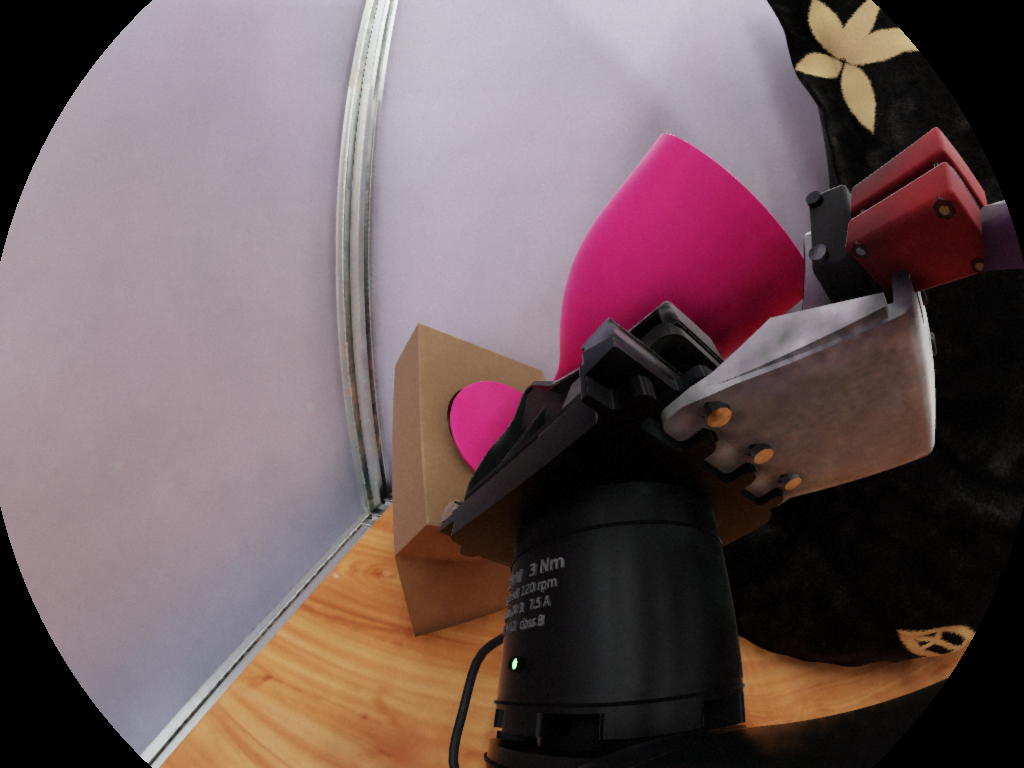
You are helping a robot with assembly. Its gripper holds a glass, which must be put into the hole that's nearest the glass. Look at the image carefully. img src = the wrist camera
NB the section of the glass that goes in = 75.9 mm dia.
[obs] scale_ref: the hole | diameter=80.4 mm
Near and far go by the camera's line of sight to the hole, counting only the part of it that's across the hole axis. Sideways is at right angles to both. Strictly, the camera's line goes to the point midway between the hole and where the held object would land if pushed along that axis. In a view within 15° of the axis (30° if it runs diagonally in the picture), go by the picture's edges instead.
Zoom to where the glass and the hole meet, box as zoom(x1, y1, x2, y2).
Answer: zoom(350, 100, 780, 530)
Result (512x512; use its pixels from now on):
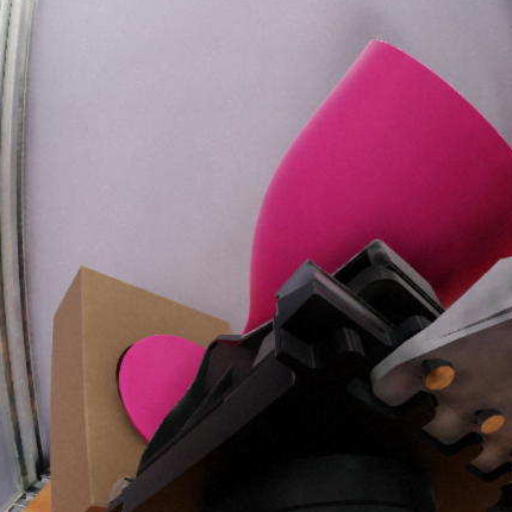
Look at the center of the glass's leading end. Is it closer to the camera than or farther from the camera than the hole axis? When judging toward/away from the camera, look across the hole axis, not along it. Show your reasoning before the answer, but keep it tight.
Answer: Leading end at [189, 399], hole at [187, 399]
Gap along the axis ≈ 6.0 mm
Pushed straight in, it lands at [182, 406]
Its miss has a component of 8.4 px closer to the camera
Scale that way ≈ 1.22 px/mm
Offset = 8.4 / 1.22 = 6.9 mm
=> Closer
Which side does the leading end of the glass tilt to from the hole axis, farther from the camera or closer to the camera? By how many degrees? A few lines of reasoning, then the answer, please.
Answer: Leading end at [189, 399]
50 mm back along its center line: [253, 339]
If it were straight, that would be at [253, 331]
The difference has a component of 5.2 px closer to the camera
At about 1.0 px/mm, that's 5.2 / 1.0 = 5.2 mm
Its back end leans asin(5.2 / 50) = 6° that way, so its leading end points farther from the camera
=> Farther, 6 degrees
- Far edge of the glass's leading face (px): [221, 366]
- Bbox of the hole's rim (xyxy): [116, 340, 248, 469]
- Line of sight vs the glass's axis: 47 degrees
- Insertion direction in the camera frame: [-0.55, 0.66, 0.51]
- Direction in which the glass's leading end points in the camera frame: [-0.54, 0.59, 0.60]
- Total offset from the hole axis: 6.9 mm
